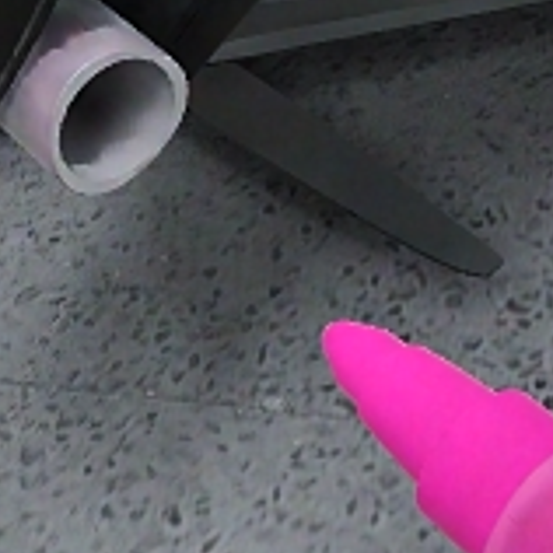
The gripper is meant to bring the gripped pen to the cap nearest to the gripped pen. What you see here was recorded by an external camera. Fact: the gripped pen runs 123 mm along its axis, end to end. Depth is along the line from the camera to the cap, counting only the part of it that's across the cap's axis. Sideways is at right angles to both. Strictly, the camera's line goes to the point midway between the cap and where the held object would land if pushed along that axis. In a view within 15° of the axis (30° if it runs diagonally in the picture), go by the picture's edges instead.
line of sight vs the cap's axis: 46°
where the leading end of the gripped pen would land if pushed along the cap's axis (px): (122, 148)
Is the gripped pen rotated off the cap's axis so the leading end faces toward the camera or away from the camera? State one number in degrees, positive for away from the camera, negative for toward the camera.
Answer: 2
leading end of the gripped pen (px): (329, 330)
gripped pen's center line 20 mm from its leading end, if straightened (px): (504, 483)
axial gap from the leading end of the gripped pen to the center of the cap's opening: 30.0 mm
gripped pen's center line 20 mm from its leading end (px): (503, 478)
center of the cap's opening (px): (117, 120)
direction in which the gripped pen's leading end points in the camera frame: [-0.56, -0.51, 0.66]
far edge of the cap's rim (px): (153, 151)
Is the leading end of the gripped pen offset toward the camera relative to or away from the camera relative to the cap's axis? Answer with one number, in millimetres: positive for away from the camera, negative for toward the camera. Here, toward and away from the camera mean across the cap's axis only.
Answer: 2.8
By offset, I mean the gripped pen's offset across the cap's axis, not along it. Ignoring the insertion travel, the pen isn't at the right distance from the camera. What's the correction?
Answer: Bring it closer to the camera.
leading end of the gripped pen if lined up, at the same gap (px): (328, 301)
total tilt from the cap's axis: 2°
